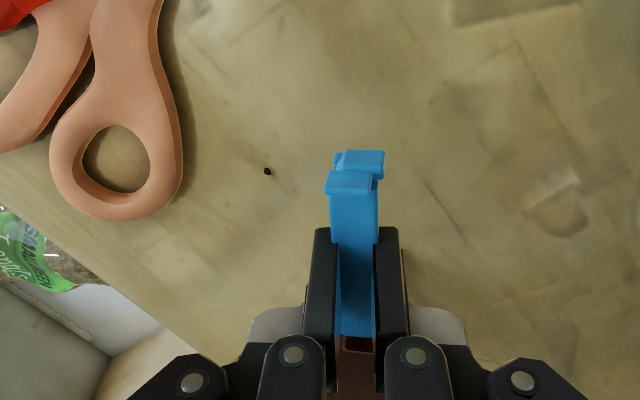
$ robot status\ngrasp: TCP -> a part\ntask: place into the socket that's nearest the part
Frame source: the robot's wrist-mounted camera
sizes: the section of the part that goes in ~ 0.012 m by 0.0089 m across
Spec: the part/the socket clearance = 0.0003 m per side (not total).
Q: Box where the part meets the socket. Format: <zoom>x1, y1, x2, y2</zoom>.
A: <zoom>270, 230, 440, 400</zoom>
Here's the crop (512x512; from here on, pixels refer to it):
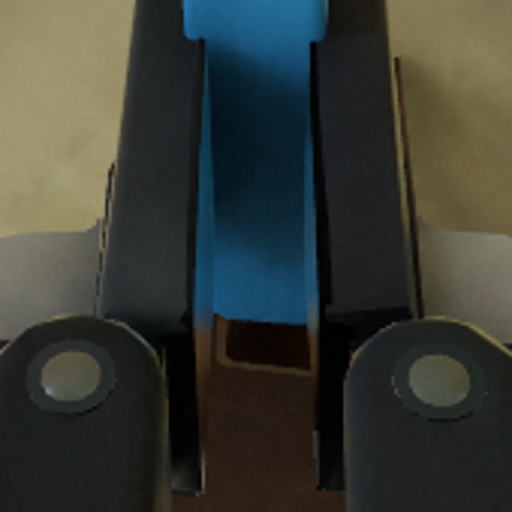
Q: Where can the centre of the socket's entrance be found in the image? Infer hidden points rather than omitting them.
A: [286, 329]
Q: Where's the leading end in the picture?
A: [270, 290]
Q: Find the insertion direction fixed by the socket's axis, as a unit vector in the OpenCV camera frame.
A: [-0.11, 0.80, 0.59]
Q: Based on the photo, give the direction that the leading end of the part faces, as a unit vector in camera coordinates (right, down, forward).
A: [0.07, 0.81, 0.58]
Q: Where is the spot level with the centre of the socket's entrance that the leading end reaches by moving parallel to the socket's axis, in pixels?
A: [258, 341]
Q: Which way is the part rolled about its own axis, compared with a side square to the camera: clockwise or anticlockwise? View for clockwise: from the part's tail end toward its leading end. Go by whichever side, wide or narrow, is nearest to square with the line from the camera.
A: clockwise
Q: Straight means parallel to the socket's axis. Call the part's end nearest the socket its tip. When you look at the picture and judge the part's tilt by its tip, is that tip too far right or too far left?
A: The tip is too far right.
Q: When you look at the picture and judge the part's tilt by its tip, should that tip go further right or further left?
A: The tip should go further left.
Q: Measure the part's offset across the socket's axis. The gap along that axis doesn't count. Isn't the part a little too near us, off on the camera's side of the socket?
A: Yes
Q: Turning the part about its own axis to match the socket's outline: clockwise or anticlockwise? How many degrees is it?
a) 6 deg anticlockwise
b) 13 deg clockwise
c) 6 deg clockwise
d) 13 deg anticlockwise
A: a
